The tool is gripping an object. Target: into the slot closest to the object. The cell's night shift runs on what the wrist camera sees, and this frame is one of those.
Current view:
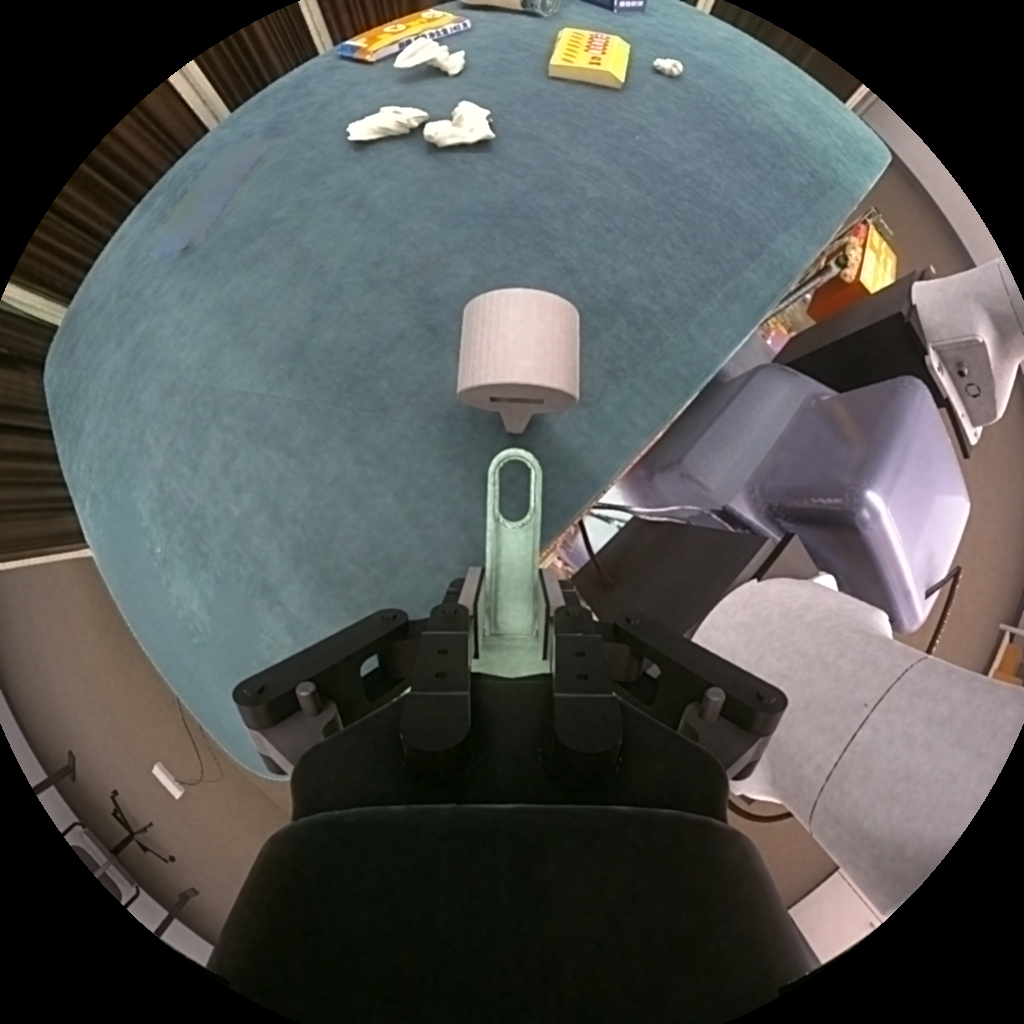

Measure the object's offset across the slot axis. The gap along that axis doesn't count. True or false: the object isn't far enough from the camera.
True
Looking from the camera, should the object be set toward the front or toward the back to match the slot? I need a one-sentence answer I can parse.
It should be set toward the back.
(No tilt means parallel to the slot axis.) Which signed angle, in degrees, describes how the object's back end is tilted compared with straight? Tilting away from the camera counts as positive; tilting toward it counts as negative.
+10°
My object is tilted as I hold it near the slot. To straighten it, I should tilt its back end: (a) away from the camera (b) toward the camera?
b
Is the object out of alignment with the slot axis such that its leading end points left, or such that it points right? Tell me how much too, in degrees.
Left, 1 degree
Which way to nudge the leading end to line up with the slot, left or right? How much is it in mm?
0 mm
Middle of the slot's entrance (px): (517, 400)
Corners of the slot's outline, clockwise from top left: (489, 396), (546, 399), (544, 404), (490, 401)
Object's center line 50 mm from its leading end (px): (511, 572)
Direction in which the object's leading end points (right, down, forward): [0.03, -0.98, -0.22]
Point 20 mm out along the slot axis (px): (515, 449)
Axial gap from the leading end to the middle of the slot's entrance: 20 mm
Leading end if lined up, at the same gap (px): (515, 450)
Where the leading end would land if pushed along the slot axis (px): (518, 396)
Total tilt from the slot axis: 10 degrees
